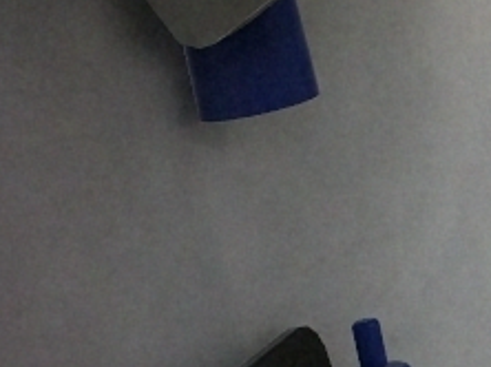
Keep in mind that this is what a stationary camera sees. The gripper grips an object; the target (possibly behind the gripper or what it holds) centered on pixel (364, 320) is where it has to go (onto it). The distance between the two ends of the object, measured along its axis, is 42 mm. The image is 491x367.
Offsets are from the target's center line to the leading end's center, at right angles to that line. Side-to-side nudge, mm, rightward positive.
8.0 mm

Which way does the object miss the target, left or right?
left

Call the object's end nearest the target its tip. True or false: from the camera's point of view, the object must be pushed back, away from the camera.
False

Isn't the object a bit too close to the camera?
No
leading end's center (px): x=259, y=106
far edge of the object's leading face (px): x=258, y=98
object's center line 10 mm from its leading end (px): x=244, y=42
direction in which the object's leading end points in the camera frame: [0.21, 0.95, 0.22]
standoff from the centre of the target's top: 35.5 mm
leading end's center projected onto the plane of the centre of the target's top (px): x=313, y=327
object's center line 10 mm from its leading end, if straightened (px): x=244, y=42
